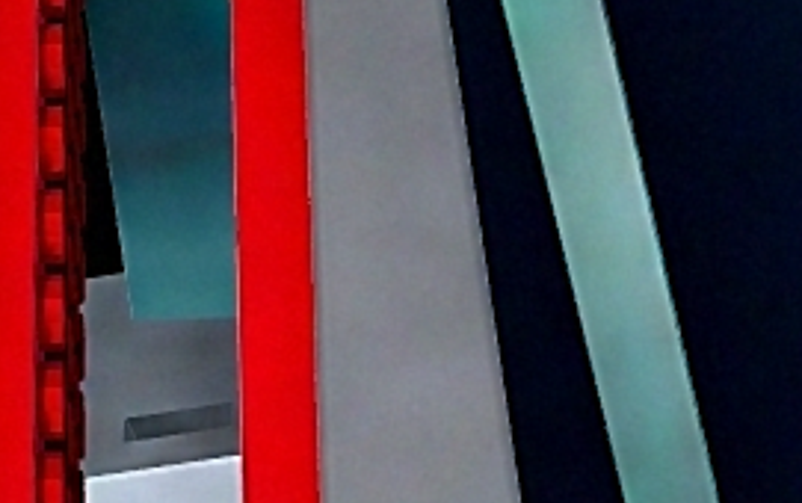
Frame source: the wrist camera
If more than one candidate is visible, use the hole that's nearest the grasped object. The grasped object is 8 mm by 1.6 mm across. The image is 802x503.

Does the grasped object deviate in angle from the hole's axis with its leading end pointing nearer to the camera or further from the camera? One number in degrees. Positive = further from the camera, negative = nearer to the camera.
33
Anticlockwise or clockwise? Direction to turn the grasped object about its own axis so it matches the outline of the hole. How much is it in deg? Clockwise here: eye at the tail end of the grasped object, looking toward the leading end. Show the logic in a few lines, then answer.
Across its leading end, its midline runs from x=131, y=310 to x=238, y=307
Matched to the hole, that would run from x=131, y=310 to x=238, y=307
So it's rolled about 0°
Answer: 0 degrees
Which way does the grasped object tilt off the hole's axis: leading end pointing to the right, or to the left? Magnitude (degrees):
4 degrees left
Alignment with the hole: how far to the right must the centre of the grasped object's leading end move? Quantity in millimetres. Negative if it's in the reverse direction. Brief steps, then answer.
Leading end at x=184, y=308, hole at x=177, y=422
Gap along the axis ≈ 12.7 mm
Pushed straight in, it lands at x=233, y=415
Its miss has a component of 53.7 px to the right
Scale that way ≈ 12.76 px/mm
Offset = 53.7 / 12.76 = 4.2 mm
Answer: -4.2
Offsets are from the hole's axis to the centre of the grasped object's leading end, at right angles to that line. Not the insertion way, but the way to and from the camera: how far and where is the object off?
1.9 mm too close to the camera
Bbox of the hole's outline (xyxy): [122, 401, 232, 443]
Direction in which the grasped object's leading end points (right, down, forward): [0.07, 0.28, 0.96]
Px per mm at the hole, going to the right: 12.7
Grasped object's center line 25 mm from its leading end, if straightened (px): x=77, y=74
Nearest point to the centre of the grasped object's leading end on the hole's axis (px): x=127, y=317
